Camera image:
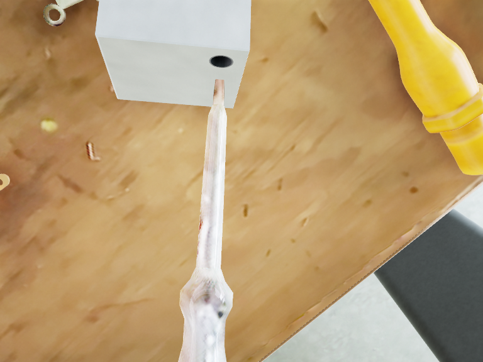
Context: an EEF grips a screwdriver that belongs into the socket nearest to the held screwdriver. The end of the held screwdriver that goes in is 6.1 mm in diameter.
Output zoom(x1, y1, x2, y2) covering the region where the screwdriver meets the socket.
zoom(140, 10, 310, 180)
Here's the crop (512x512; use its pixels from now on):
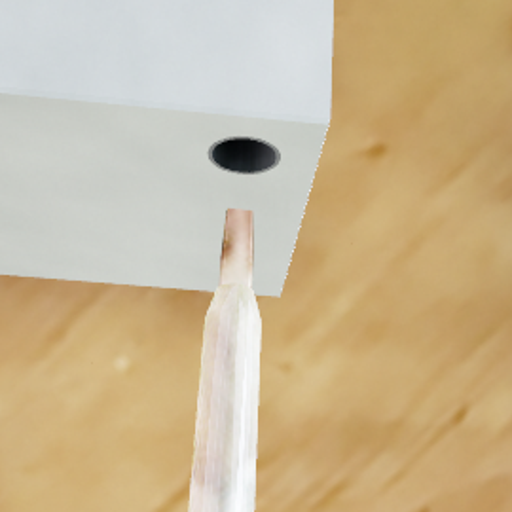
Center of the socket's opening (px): (244, 155)
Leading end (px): (239, 210)
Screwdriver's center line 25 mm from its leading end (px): (224, 456)
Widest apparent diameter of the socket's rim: 65 px
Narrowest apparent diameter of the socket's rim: 33 px
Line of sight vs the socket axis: 61 degrees
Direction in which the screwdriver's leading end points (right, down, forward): [0.04, -0.97, 0.24]
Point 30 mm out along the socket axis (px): (231, 433)
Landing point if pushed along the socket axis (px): (243, 127)
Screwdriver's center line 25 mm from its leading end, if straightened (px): (228, 456)
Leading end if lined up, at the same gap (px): (240, 235)

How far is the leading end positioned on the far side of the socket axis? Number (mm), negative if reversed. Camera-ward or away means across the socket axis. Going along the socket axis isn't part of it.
-6

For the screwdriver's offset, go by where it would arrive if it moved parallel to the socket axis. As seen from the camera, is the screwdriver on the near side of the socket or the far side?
near

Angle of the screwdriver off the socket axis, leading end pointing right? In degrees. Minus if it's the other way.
1

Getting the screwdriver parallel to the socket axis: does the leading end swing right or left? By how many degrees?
Left, 1 degree
